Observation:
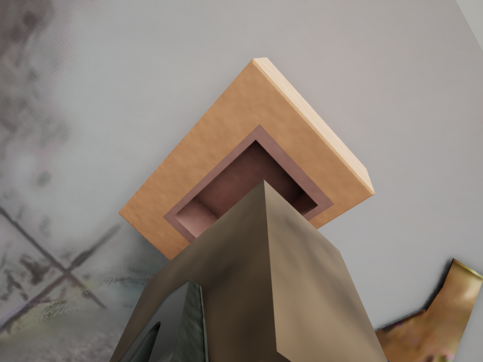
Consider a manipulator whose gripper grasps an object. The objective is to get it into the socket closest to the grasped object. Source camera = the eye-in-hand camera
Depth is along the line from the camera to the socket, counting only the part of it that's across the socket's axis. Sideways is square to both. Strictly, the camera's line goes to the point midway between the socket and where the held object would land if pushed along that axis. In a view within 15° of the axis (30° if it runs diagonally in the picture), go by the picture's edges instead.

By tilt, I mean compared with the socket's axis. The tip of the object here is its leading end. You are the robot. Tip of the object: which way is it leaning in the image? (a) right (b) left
b
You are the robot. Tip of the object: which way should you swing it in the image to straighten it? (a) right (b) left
a
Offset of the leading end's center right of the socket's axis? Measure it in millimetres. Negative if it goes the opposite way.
13
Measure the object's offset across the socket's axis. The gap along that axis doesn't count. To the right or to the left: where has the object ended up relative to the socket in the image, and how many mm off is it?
To the right, 13 mm
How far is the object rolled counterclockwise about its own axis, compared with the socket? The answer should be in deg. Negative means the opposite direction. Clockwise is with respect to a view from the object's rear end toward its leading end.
-1
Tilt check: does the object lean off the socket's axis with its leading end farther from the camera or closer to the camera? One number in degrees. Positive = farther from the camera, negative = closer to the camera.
5
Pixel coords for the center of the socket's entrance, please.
(238, 211)
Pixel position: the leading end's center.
(239, 266)
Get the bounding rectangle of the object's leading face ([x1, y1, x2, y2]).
[147, 179, 339, 330]
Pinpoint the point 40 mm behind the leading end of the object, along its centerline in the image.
(232, 347)
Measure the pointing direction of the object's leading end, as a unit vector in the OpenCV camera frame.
[0.04, -0.42, 0.91]
